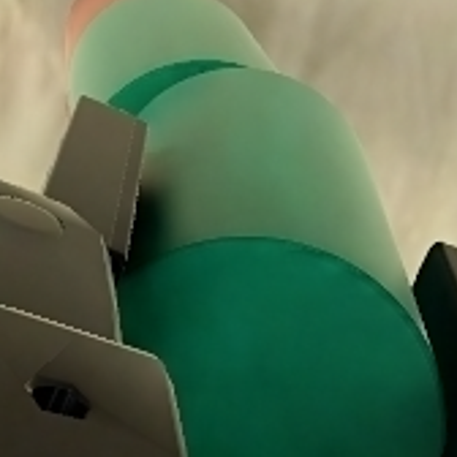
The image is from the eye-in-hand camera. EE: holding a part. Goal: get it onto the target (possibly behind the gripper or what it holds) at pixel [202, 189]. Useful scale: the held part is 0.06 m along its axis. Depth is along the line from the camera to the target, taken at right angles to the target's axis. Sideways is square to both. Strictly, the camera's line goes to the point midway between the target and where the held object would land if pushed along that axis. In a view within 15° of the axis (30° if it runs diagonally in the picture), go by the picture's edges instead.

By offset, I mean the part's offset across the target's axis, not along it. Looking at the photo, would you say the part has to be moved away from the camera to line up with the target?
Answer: No

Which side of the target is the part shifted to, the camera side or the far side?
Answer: The far side, 1.7 mm.

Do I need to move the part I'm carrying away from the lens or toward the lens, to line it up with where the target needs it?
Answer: I need to move it toward the lens.

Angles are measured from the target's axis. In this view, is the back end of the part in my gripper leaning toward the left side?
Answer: Yes

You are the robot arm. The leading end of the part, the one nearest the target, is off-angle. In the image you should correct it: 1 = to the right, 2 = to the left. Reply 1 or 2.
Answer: 2

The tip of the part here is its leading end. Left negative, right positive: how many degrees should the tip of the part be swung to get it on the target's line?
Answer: -6.1°

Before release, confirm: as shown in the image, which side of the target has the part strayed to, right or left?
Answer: Right

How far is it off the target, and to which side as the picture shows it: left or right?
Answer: 3.7 mm to the right

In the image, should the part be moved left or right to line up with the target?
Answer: Left
